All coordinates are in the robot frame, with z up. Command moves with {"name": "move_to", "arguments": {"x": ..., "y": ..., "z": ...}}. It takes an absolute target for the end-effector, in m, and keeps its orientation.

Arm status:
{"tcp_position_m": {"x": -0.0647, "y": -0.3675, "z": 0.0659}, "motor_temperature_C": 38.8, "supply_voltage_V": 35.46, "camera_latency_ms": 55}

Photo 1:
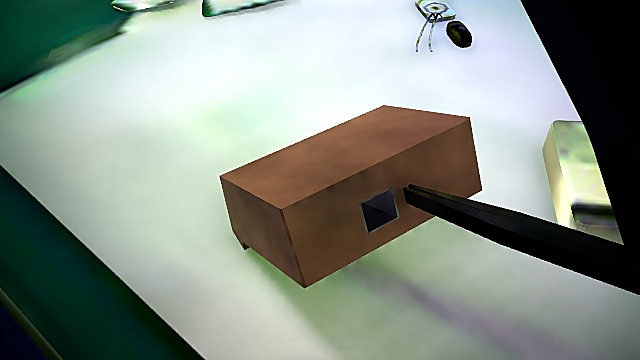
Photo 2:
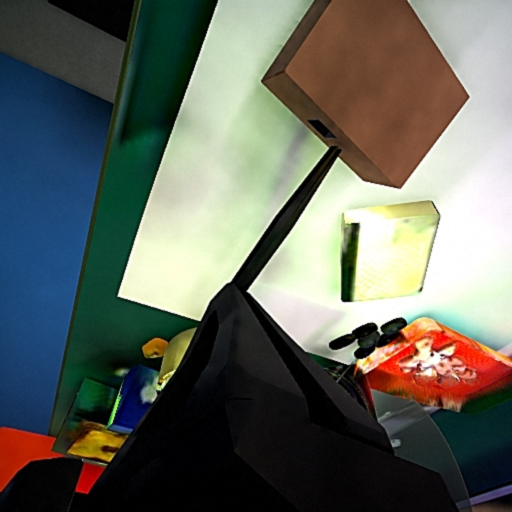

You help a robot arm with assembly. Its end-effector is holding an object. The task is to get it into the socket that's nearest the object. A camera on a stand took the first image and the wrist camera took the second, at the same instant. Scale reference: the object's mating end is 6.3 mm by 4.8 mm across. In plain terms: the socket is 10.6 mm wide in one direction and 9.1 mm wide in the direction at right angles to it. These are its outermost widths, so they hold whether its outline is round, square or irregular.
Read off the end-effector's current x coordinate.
-0.0647 m
